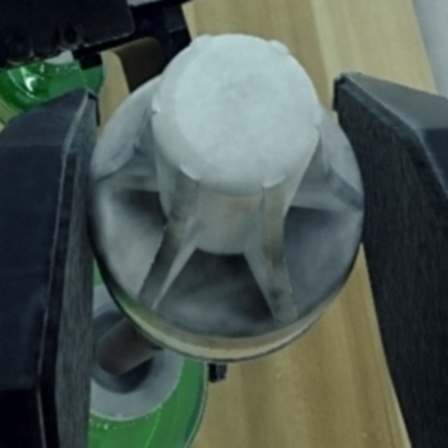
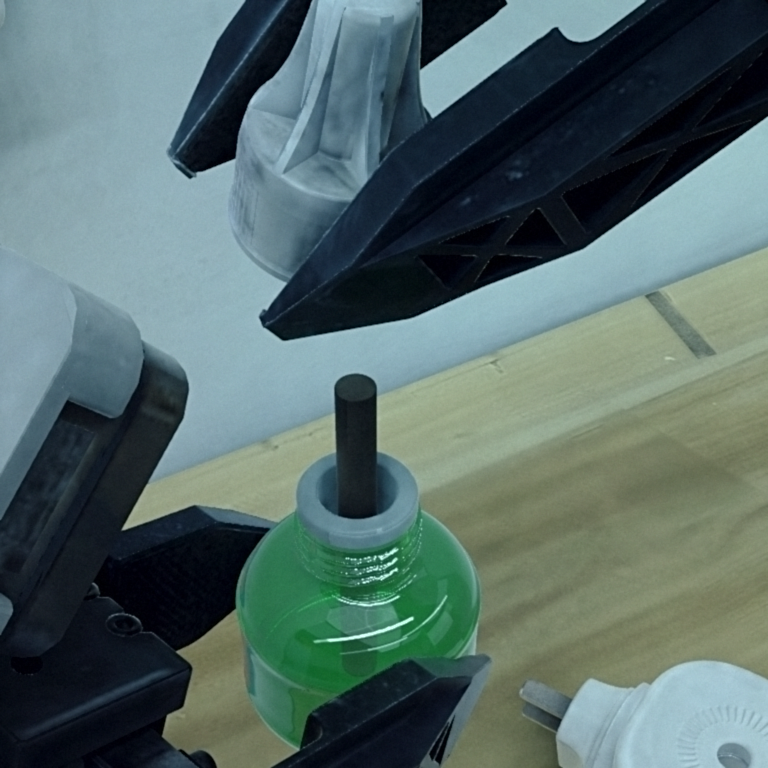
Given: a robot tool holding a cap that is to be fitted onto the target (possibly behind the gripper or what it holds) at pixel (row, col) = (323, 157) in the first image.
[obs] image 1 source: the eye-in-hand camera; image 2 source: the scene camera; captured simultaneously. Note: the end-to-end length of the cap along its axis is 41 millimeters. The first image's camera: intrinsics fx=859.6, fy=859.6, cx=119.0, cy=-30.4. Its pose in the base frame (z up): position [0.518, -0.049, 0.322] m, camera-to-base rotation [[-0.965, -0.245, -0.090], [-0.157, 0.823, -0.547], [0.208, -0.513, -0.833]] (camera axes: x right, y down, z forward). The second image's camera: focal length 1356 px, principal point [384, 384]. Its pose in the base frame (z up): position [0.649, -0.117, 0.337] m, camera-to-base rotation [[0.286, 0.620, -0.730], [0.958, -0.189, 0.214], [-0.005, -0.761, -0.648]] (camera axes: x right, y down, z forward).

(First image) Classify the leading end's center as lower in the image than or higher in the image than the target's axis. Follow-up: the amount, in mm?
Higher, 4.6 mm
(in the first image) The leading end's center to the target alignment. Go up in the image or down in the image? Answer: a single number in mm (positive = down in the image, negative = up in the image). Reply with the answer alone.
4.6
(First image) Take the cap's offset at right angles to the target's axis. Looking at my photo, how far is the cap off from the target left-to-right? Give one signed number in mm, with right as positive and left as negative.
-1.6 mm
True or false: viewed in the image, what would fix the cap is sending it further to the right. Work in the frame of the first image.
True
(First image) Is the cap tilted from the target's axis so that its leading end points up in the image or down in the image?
Up
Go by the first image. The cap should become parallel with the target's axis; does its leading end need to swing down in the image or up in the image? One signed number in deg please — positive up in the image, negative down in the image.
-4
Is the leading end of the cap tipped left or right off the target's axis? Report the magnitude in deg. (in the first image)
Right, 16°
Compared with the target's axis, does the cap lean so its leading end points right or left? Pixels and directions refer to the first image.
Right
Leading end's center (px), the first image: [217, 226]
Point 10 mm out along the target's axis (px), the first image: [175, 310]
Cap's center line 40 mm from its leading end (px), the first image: [235, 109]
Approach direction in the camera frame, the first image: [-0.21, 0.51, 0.83]
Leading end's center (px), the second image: [326, 218]
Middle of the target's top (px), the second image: [355, 386]
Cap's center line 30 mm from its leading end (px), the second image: [359, 53]
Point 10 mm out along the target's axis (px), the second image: [354, 337]
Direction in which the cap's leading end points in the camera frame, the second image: [-0.17, 0.59, 0.79]
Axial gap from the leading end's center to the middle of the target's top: 34.3 mm
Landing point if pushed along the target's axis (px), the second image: [333, 400]
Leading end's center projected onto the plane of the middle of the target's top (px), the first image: [146, 289]
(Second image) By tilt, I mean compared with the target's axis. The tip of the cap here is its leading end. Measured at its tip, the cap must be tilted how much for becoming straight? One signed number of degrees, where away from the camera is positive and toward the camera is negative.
-13°
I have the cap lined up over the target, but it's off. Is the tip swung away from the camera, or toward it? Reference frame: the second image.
Away from the camera.
